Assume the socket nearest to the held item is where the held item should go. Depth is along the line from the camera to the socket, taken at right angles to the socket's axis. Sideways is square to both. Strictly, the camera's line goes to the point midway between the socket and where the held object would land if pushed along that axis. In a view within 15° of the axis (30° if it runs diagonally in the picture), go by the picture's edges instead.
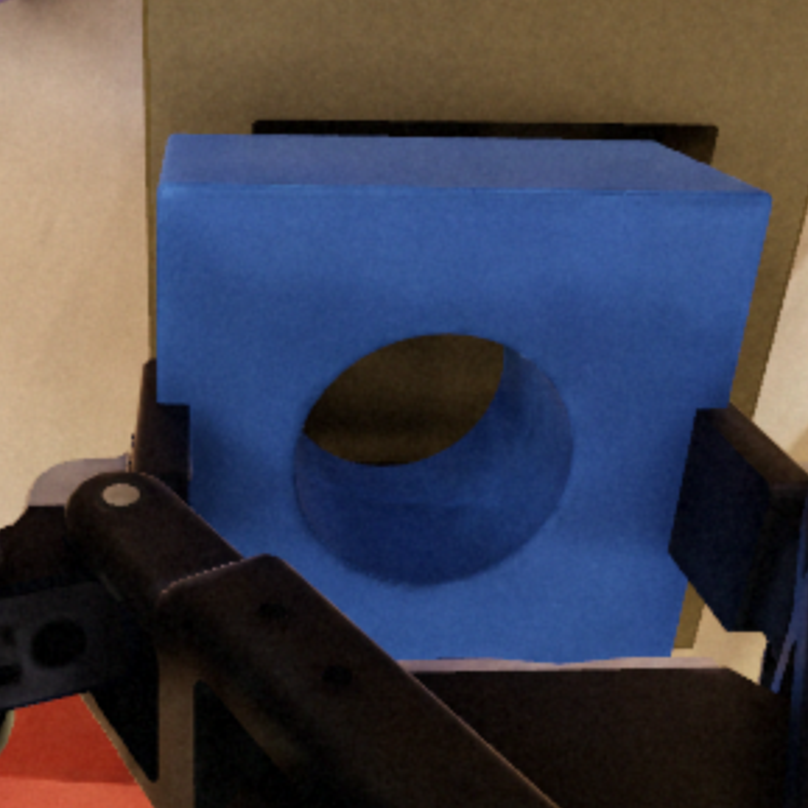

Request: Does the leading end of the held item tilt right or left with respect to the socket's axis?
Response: Left

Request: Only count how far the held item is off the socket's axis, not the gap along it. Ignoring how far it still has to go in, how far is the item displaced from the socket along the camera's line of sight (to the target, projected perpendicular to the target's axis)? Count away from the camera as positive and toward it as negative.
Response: -6.3 mm

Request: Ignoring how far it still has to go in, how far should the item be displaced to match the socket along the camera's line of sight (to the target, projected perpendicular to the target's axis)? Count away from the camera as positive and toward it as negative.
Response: +6.3 mm
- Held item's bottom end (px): x=392, y=366
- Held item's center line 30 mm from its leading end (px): x=428, y=444
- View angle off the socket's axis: 26°
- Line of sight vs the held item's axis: 24°
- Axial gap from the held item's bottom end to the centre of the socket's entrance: 14.1 mm
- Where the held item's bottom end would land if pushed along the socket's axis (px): x=382, y=333
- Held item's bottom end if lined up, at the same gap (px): x=475, y=370
